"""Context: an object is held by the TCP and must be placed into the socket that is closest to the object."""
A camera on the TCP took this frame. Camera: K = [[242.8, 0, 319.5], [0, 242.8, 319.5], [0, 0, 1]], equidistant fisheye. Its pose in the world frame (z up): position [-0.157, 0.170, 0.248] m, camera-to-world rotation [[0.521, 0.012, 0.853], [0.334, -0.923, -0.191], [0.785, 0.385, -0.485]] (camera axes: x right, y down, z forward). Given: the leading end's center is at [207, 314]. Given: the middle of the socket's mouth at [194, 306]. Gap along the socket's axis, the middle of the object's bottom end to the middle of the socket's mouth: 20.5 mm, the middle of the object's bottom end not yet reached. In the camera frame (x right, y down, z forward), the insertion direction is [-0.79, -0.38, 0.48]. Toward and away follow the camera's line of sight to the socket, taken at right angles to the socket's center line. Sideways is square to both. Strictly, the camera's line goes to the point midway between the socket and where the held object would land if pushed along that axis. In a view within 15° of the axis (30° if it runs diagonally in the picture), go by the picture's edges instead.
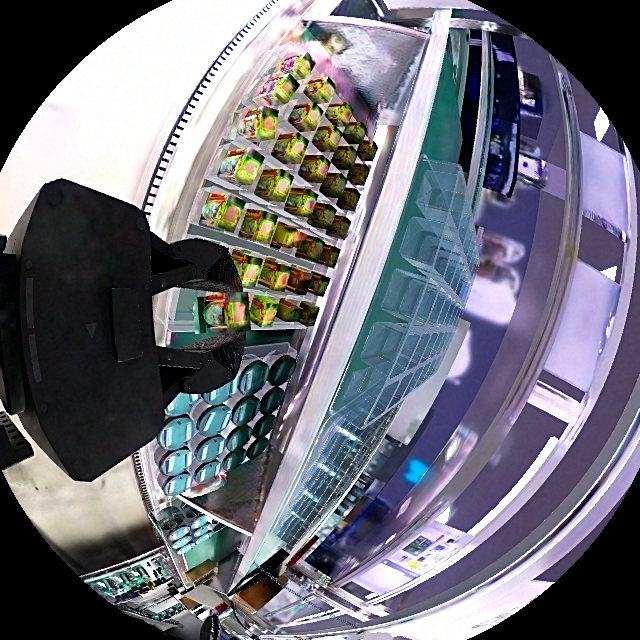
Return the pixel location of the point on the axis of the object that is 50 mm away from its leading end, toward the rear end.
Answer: [238, 312]
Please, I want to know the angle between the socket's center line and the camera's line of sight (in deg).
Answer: 34°
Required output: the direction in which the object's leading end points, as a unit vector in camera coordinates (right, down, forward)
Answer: [-0.84, 0.02, 0.53]
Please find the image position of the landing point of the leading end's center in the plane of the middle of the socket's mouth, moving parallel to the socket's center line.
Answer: [197, 306]
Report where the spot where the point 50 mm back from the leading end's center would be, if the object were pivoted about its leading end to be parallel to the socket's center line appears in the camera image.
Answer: [236, 336]
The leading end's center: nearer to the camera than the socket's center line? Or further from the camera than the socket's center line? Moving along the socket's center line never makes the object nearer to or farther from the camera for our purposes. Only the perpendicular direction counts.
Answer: further
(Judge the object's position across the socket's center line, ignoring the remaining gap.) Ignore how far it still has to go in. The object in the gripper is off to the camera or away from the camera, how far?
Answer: Away from the camera, 3.2 mm.
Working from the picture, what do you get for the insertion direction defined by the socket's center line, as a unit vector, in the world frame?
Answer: [0.00, 0.00, -1.00]
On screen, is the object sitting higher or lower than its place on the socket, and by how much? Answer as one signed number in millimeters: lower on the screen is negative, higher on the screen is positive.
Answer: +2.2 mm
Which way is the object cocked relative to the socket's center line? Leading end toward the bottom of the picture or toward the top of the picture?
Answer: down
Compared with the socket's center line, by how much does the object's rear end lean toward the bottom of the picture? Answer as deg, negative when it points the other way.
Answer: -20
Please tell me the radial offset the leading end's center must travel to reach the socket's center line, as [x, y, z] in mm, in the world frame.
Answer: [-3.9, -0.4, 0.0]
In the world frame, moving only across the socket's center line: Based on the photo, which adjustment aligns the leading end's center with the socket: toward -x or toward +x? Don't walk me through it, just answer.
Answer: -x
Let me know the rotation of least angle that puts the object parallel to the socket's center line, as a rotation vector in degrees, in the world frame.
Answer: [24, 1, 0]
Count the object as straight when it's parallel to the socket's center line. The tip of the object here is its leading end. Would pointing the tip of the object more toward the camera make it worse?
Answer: No
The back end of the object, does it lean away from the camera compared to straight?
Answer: No
